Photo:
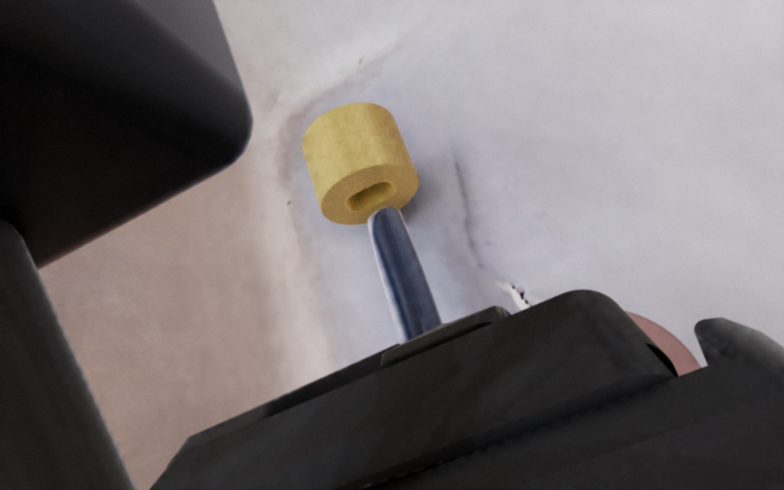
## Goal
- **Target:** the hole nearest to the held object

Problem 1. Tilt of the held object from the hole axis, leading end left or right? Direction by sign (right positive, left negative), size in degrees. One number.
1
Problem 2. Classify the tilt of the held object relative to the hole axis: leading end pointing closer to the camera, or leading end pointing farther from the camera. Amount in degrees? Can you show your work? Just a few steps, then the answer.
Leading end at [382, 212]
30 mm back along its center line: [404, 279]
If it were straight, that would be at [409, 286]
The difference has a component of 6.2 px closer to the camera
At about 1.08 px/mm, that's 6.2 / 1.08 = 5.7 mm
Its tail end leans asin(5.7 / 30) = 11° that way, so its leading end points farther from the camera
=> 11° farther
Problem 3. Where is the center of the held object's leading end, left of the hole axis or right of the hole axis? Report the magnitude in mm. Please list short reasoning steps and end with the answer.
Leading end at [382, 212], hole at [370, 196]
Gap along the axis ≈ 6.3 mm
Pushed straight in, it lands at [377, 198]
Its miss has a component of 5.5 px right
Scale that way ≈ 2.76 px/mm
Offset = 5.5 / 2.76 = 2.0 mm
=> 2.0 mm right
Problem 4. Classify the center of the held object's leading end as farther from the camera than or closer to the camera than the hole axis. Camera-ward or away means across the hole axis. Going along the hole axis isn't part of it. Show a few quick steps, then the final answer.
Leading end at [382, 212], hole at [370, 196]
Gap along the axis ≈ 6.3 mm
Pushed straight in, it lands at [377, 198]
Its miss has a component of 3.3 px farther from the camera
Scale that way ≈ 1.43 px/mm
Offset = 3.3 / 1.43 = 2.3 mm
=> farther
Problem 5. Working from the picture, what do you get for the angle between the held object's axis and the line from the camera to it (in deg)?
50
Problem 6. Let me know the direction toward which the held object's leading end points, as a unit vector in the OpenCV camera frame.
[-0.25, -0.76, 0.59]
